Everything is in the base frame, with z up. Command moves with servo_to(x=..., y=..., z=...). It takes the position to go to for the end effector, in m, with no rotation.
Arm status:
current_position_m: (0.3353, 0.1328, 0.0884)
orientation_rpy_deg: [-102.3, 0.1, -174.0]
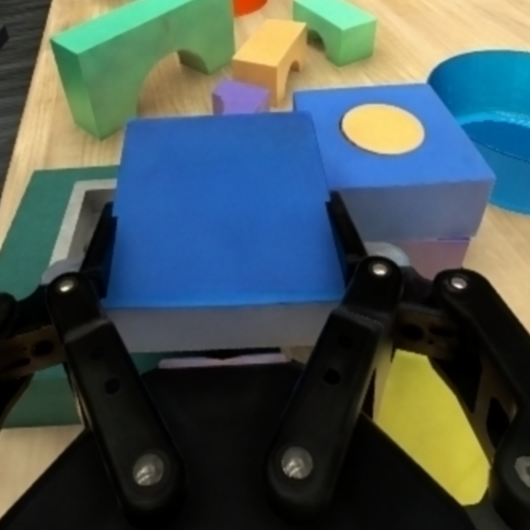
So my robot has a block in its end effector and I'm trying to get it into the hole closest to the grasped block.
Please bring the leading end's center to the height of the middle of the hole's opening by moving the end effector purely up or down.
servo_to(x=0.3353, y=0.1328, z=0.0610)
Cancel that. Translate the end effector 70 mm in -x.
servo_to(x=0.2653, y=0.1328, z=0.0884)
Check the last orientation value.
[-102.3, 0.1, -174.0]
